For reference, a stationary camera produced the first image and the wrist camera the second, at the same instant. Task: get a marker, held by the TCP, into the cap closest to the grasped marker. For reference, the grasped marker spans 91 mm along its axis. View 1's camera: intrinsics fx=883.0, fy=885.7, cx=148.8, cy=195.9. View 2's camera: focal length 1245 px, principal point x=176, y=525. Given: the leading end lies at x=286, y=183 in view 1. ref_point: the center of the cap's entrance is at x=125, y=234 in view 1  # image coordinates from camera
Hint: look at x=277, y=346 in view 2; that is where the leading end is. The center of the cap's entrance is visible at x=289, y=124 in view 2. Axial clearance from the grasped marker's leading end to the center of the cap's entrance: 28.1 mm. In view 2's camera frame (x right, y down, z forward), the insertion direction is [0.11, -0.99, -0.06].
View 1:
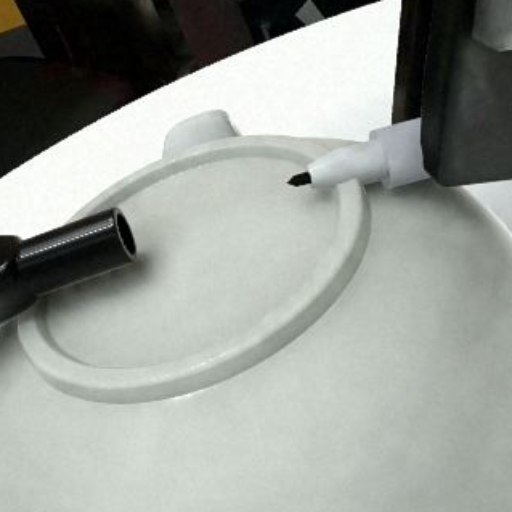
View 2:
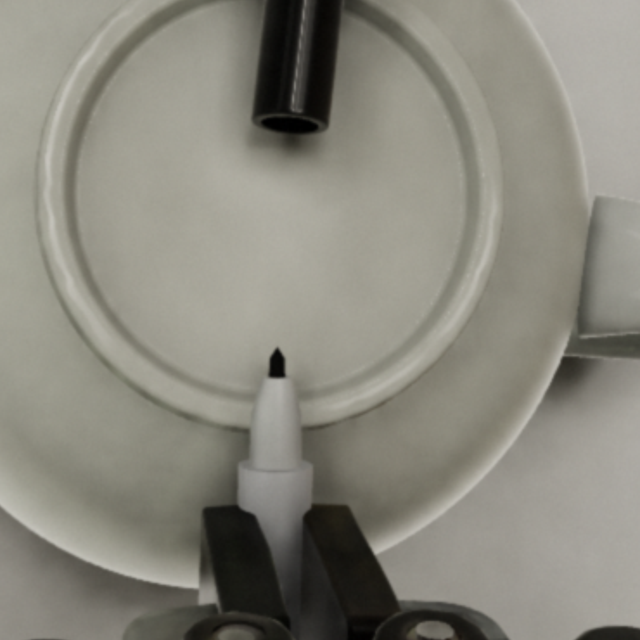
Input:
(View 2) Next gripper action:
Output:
Swing the marker's tail end 6° left and 12° closer to the camera, pivoting on its leading end. Shift the marker 1.7 mm left and 2.9 mm closer to the camera. Then push it straight in.
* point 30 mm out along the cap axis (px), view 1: x=293, y=173
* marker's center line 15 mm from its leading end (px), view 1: x=373, y=160
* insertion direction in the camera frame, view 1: [-0.92, 0.34, 0.21]
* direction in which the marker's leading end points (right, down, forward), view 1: [-0.97, 0.25, 0.00]
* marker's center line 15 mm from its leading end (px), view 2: x=275, y=457
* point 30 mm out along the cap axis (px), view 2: x=262, y=357
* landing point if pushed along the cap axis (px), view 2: x=302, y=131
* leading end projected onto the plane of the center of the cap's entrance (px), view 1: x=132, y=238
